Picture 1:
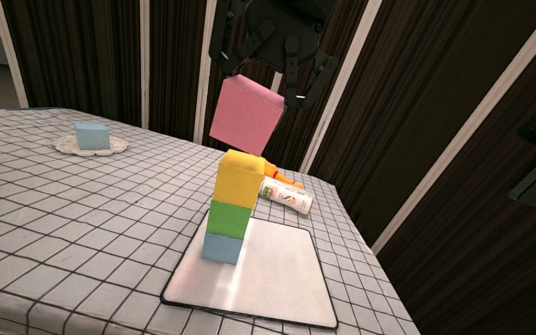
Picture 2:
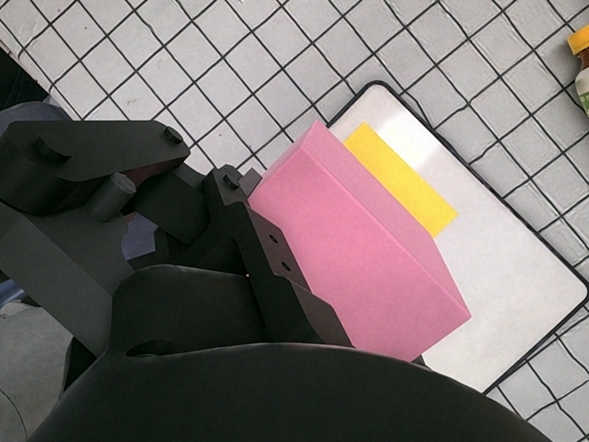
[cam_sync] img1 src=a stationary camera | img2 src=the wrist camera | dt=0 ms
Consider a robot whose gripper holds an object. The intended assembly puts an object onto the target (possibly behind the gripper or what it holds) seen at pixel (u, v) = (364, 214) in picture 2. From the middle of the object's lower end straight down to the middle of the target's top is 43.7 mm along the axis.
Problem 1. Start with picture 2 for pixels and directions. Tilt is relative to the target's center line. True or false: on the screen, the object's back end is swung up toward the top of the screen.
False

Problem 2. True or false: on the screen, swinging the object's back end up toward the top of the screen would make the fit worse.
False

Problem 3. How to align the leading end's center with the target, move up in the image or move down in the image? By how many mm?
5.5 mm up

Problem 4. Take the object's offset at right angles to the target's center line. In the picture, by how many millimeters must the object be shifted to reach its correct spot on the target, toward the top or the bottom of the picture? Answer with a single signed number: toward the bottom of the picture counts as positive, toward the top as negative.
-5.5 mm

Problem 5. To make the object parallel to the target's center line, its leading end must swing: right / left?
Left
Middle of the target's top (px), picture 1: (245, 160)
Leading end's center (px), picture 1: (241, 136)
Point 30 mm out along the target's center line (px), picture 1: (249, 143)
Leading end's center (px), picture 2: (316, 231)
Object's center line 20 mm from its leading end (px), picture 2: (313, 248)
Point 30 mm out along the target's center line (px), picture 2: (369, 217)
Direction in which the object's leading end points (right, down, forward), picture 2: [0.11, -0.32, 0.94]
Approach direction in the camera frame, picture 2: [0.08, -0.06, 1.00]
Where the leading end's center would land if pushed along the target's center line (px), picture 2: (319, 224)
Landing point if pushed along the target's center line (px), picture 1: (235, 162)

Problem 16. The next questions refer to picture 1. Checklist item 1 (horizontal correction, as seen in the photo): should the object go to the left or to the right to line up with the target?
Right

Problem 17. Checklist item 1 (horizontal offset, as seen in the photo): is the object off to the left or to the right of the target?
Left
